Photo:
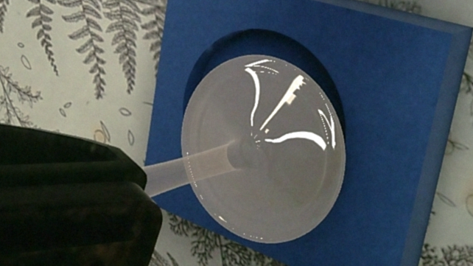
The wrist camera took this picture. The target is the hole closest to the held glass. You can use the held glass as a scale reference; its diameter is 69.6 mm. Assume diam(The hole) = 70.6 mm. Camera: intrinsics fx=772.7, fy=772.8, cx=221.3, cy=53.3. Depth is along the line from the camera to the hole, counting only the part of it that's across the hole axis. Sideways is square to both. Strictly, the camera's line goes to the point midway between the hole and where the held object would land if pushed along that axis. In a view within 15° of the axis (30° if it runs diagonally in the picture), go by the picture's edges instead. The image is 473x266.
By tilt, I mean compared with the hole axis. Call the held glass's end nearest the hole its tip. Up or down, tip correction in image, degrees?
Up 3°

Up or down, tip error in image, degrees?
Down 3°

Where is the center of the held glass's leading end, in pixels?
[260, 148]

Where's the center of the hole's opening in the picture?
[258, 122]

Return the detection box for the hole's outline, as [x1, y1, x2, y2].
[183, 28, 345, 214]

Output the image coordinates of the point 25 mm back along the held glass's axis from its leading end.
[223, 159]

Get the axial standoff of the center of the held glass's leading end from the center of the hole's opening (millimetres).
3.5

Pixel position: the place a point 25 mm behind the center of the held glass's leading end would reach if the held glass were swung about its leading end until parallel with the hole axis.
[223, 163]

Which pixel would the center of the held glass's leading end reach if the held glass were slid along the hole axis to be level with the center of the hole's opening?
[264, 146]
